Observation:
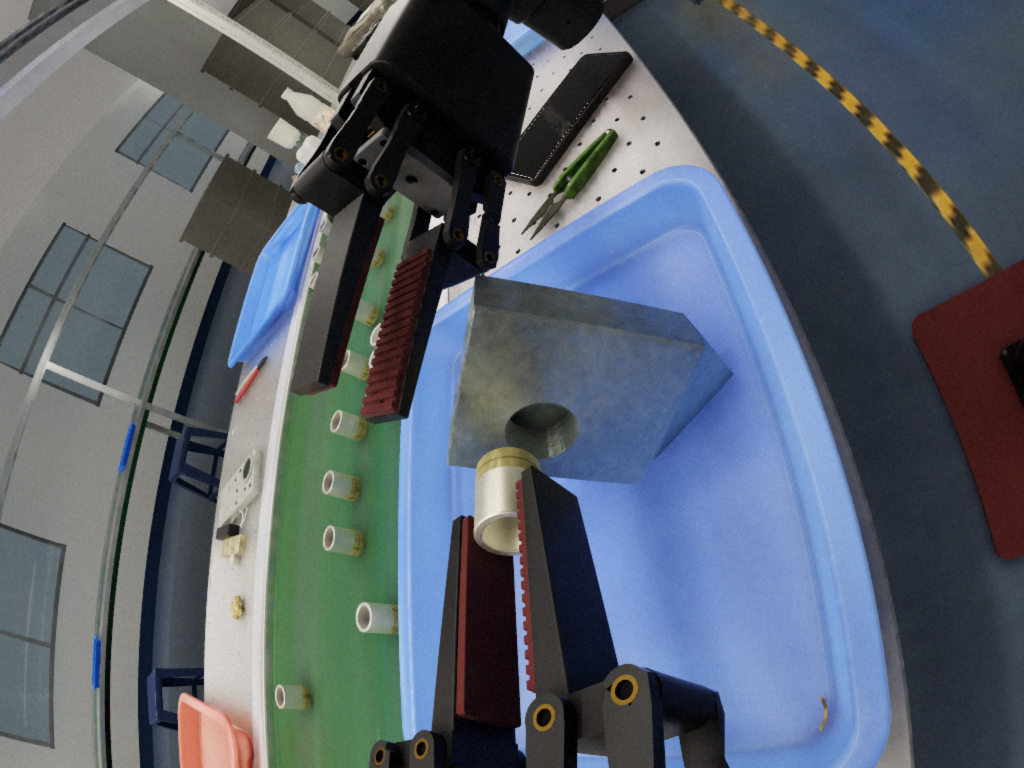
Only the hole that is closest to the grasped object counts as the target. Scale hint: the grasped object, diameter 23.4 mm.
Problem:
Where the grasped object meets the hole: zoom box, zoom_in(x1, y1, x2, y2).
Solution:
zoom_in(380, 300, 660, 580)
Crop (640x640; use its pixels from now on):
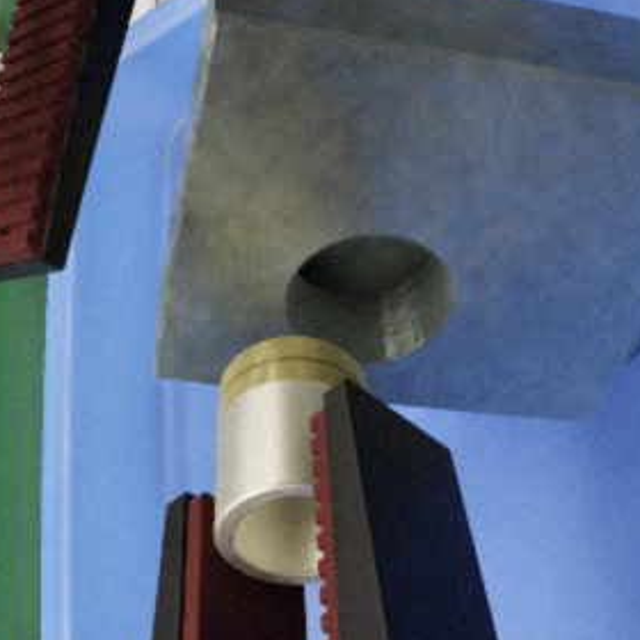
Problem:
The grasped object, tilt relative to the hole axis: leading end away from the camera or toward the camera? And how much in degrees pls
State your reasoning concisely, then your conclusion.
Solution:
Leading end at x=293, y=390
30 mm back along its center line: x=297, y=538
If it were straight, that would be at x=301, y=540
The difference has a component of 2.2 px toward the camera
At about 4.29 px/mm, that's 2.2 / 4.29 = 0.5 mm
Its rear end leans asin(0.5 / 30) = 1° that way, so its leading end points away from the camera
=> away, 1°
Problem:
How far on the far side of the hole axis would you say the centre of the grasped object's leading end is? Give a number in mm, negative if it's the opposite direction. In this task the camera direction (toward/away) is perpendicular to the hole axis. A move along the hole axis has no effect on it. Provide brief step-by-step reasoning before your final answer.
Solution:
Leading end at x=293, y=390, hole at x=369, y=302
Gap along the axis ≈ 13.3 mm
Pushed straight in, it lands at x=290, y=333
Its miss has a component of 24.2 px away from the camera
Scale that way ≈ 4.5 px/mm
Offset = 24.2 / 4.5 = 5.4 mm
=> +5.4
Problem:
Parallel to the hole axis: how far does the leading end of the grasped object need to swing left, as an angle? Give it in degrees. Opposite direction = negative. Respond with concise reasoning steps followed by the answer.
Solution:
Leading end at x=293, y=390
30 mm back along its center line: x=297, y=538
If it were straight, that would be at x=301, y=540
The difference has a component of 3.2 px left
At about 7.16 px/mm, that's 3.2 / 7.16 = 0.4 mm
Its rear end leans asin(0.4 / 30) = 1° that way, so its leading end points right
=> +1
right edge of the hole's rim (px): x=454, y=293
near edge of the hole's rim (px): x=365, y=234
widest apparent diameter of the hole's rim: 169 px
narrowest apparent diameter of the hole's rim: 127 px
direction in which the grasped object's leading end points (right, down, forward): [-0.03, -0.56, 0.83]
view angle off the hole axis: 41°
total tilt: 1°
